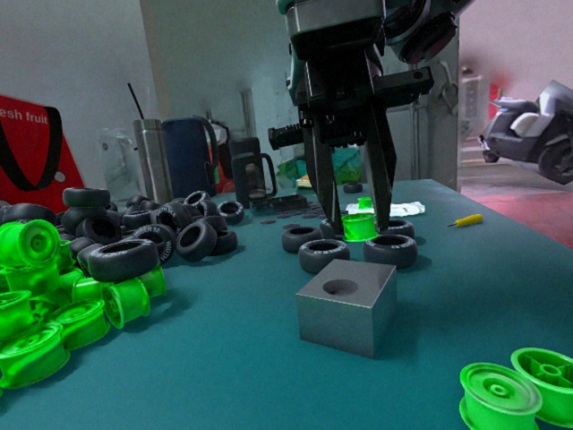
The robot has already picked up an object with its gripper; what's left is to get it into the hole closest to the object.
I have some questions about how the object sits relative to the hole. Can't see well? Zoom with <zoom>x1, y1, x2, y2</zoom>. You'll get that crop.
<zoom>320, 210, 450, 340</zoom>
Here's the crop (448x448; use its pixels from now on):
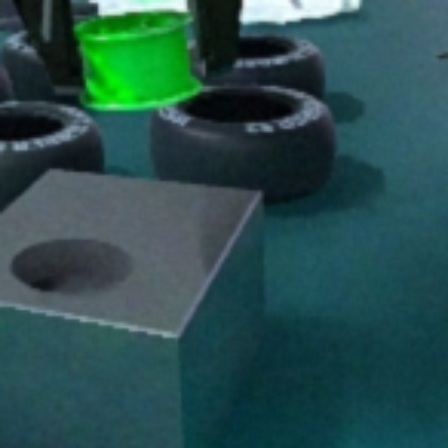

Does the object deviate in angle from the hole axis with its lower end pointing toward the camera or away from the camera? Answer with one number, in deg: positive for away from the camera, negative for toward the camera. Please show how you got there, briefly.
If it were straight, the object would be seen about 73° from end-on
It's seen about 75° from end-on
Its tail end leans 75 - 73 = 2° away from the camera, so its lower end points toward the camera
Answer: -2

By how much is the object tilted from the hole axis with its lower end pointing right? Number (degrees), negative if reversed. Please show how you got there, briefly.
Lower end at [139, 93]
10 mm back along its center line: [132, 36]
If it were straight, that would be at [136, 36]
The difference has a component of 4.6 px left
At about 6.09 px/mm, that's 4.6 / 6.09 = 0.8 mm
Its tail end leans asin(0.8 / 10) = 5° that way, so its lower end points right
Answer: 5

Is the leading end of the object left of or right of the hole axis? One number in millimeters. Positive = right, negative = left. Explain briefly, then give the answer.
Lower end at [139, 93], hole at [71, 264]
Gap along the axis ≈ 30.9 mm
Pushed straight in, it lands at [148, 261]
Its miss has a component of 76.8 px right
Scale that way ≈ 5.76 px/mm
Offset = 76.8 / 5.76 = 13.3 mm
Answer: 13.3
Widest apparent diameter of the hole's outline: 123 px
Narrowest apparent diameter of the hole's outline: 54 px
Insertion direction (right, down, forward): [0.10, 0.97, 0.20]
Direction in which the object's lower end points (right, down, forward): [0.17, 0.97, 0.15]
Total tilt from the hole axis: 5°
